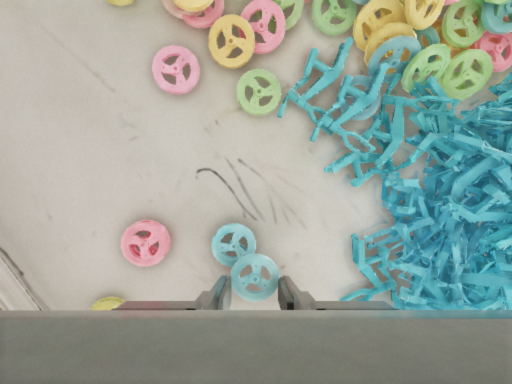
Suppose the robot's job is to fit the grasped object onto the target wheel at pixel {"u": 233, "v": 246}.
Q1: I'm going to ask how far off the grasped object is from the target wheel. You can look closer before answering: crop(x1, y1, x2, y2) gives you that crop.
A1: crop(180, 170, 330, 320)
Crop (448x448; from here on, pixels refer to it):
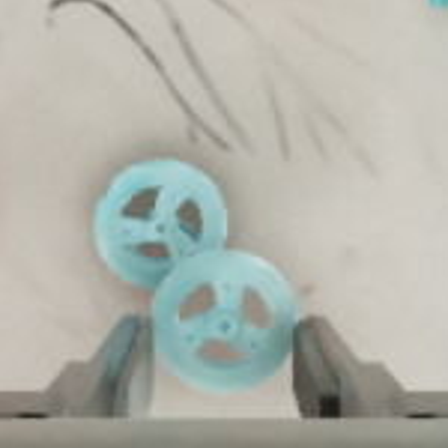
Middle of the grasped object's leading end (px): [223, 315]
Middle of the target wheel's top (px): [160, 228]
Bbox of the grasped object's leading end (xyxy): [153, 247, 294, 383]
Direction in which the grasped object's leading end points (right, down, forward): [-0.01, -0.09, 1.00]
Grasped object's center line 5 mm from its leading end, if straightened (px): [225, 326]
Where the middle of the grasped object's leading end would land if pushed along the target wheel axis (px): [219, 288]
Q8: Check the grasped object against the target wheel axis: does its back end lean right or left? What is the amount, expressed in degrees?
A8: 4° left
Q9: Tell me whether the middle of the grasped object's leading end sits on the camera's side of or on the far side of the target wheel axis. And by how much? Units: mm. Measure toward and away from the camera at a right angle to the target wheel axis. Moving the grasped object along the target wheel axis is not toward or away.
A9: 15 mm to the far side
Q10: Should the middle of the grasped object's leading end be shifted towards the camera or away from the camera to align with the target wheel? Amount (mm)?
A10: 15 mm towards
